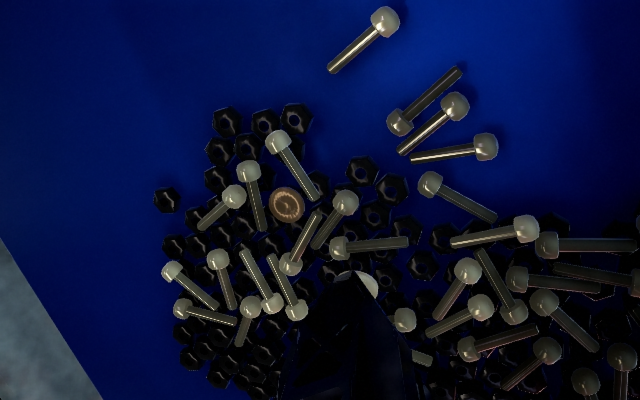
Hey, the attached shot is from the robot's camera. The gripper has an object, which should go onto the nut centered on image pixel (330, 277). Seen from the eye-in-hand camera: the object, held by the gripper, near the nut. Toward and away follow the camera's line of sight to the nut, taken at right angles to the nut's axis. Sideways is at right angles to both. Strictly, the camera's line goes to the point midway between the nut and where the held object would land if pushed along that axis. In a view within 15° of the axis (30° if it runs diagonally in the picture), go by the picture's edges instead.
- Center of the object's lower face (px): (356, 285)
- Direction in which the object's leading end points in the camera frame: [0.19, -0.64, 0.74]
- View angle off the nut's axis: 36 deg
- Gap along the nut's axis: 3.6 mm
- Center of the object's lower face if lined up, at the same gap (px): (326, 284)
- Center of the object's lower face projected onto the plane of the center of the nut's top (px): (360, 278)
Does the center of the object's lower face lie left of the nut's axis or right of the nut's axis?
Right
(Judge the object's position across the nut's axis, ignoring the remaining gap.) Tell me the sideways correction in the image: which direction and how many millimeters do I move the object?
Left, 7.1 mm
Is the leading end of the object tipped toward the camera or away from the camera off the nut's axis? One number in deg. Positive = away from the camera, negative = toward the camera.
-13
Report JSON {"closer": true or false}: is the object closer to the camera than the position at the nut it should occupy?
{"closer": true}
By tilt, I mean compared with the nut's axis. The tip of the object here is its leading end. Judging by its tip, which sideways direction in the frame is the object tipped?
Left
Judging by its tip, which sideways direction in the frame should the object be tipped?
Right
